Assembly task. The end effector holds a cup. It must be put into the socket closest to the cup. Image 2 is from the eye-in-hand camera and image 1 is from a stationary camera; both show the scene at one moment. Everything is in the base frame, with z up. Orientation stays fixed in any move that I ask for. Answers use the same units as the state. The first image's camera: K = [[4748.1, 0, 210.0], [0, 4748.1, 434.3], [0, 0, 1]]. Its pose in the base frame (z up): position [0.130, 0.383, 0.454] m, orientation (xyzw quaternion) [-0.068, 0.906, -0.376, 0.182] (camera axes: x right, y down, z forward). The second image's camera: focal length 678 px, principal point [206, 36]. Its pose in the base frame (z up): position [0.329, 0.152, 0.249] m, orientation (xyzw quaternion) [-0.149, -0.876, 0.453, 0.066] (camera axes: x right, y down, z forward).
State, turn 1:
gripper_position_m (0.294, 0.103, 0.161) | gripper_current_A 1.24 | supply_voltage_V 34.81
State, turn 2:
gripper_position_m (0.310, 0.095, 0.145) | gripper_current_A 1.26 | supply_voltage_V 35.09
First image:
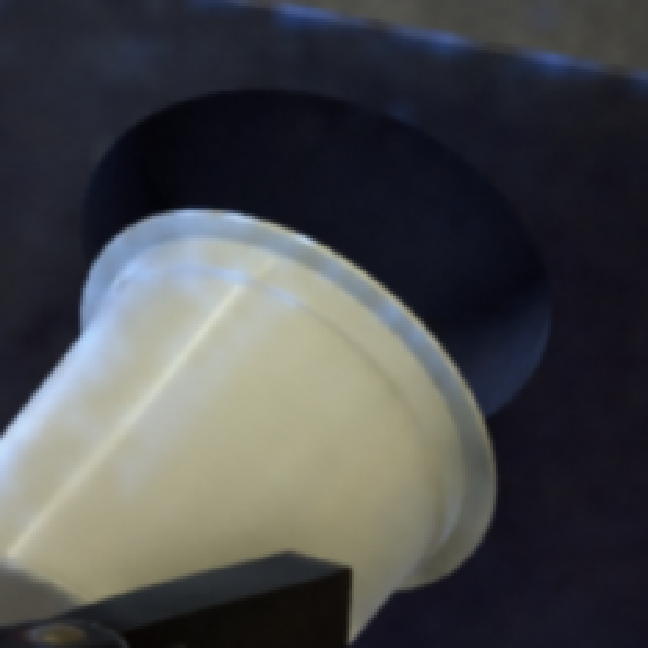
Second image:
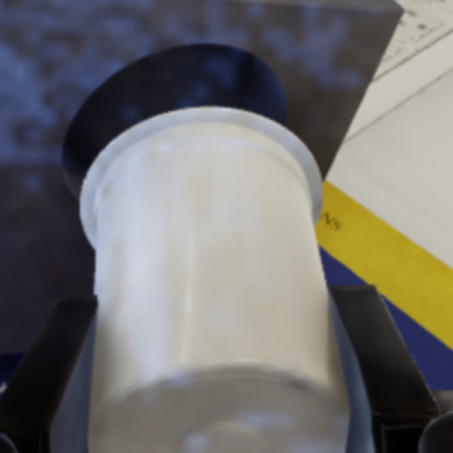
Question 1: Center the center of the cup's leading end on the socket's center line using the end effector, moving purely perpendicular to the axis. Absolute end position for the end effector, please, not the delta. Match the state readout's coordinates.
(0.310, 0.095, 0.149)

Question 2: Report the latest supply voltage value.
35.09 V

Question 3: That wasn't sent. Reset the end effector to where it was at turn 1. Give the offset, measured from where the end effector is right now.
(-0.016, 0.008, 0.016)

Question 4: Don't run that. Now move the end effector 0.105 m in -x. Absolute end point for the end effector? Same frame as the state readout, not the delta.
(0.205, 0.095, 0.145)
